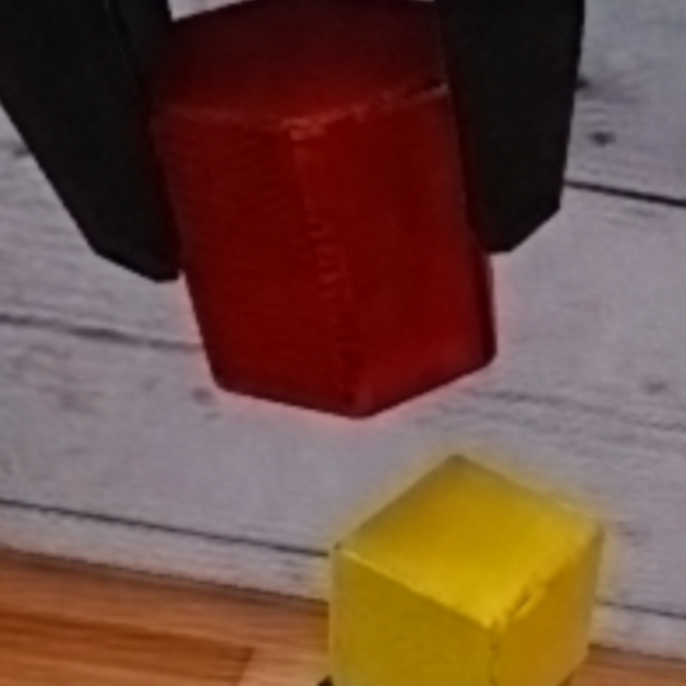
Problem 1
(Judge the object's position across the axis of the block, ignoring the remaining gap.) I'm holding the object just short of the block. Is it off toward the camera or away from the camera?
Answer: It's off away from the camera.

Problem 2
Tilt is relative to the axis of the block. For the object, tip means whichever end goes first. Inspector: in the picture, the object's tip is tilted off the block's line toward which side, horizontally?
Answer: Right

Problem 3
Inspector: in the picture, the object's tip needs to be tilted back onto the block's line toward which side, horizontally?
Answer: Left

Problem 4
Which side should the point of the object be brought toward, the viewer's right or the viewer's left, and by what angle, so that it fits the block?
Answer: The viewer's left, 10°

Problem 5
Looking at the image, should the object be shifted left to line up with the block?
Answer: No
